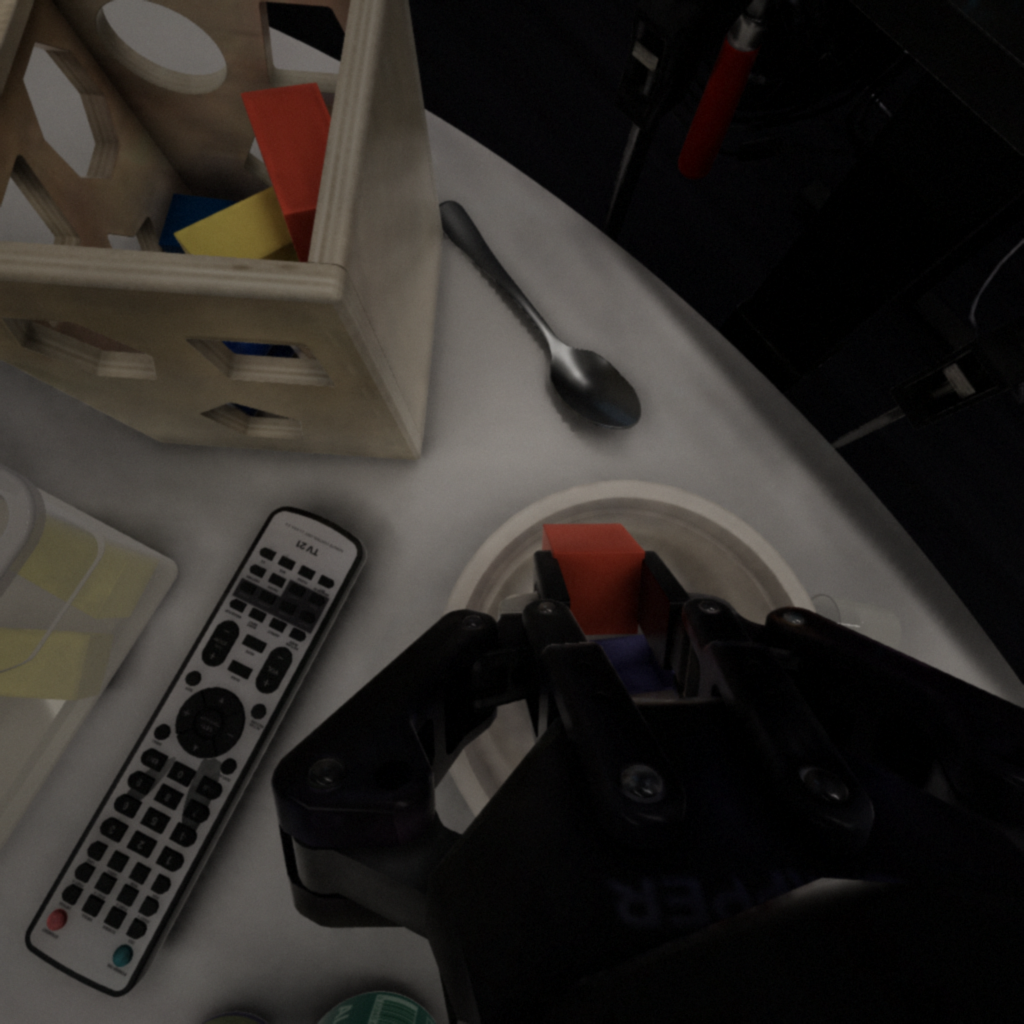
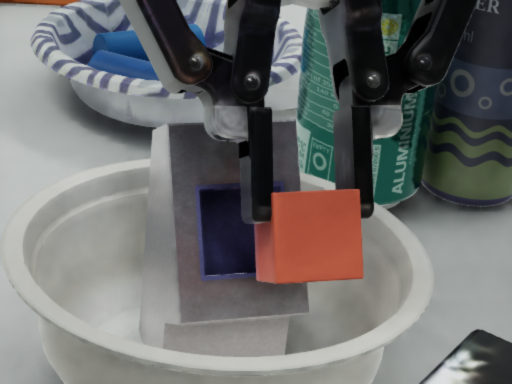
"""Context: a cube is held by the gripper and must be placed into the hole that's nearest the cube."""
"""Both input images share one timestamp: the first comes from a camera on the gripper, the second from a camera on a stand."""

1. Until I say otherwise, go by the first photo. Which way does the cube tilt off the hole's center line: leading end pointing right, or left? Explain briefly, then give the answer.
Leading end at (585, 614)
20 mm back along its center line: (588, 562)
If it were straight, that would be at (583, 563)
The difference has a component of 4.4 px right
At about 2.92 px/mm, that's 4.4 / 2.92 = 1.5 mm
Its tail end leans asin(1.5 / 20) = 4° that way, so its leading end points left
Answer: Left
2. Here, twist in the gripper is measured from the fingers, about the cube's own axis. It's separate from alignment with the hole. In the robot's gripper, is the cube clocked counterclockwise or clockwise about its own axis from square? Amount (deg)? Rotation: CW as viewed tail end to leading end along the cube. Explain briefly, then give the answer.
Across its leading end, its midline runs from (544, 615) to (626, 613)
Square in the fingers, that would run from (544, 615) to (626, 614)
So it's rolled about 1° counterclockwise
Answer: Counterclockwise, 1°
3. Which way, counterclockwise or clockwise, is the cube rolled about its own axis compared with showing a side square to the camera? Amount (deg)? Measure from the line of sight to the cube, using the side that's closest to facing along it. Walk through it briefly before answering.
Across its leading end, its midline runs from (544, 615) to (626, 613)
Square to the camera, that would run from (544, 611) to (627, 618)
So it's rolled about 13° counterclockwise
Answer: Counterclockwise, 13°
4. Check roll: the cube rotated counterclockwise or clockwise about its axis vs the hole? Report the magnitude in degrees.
Clockwise, 1°
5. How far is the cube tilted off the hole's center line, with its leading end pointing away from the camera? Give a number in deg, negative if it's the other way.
-4
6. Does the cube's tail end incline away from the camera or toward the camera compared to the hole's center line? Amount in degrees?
Away, 4°
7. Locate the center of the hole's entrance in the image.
(624, 663)
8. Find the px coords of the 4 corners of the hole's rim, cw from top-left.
(574, 644), (650, 635), (681, 685), (592, 695)
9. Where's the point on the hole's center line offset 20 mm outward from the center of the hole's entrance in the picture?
(623, 615)
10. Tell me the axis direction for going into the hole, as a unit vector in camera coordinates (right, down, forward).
[0.08, 0.94, 0.32]
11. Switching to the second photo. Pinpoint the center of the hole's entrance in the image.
(243, 230)
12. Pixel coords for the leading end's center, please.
(296, 235)
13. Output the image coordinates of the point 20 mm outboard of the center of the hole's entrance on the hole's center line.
(260, 227)
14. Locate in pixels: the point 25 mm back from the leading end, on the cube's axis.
(315, 237)
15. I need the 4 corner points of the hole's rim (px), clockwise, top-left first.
(199, 189), (280, 184), (286, 270), (204, 276)
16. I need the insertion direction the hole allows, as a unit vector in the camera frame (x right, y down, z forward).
[-0.30, 0.06, 0.95]
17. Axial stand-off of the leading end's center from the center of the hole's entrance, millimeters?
19.8 mm
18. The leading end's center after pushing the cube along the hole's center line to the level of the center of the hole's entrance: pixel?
(277, 237)
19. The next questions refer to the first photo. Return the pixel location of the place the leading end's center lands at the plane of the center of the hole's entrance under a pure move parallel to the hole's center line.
(587, 661)
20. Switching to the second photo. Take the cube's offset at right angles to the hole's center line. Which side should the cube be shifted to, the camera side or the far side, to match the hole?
The camera side, 12.6 mm.
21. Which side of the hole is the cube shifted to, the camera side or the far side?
The far side, 12.6 mm.
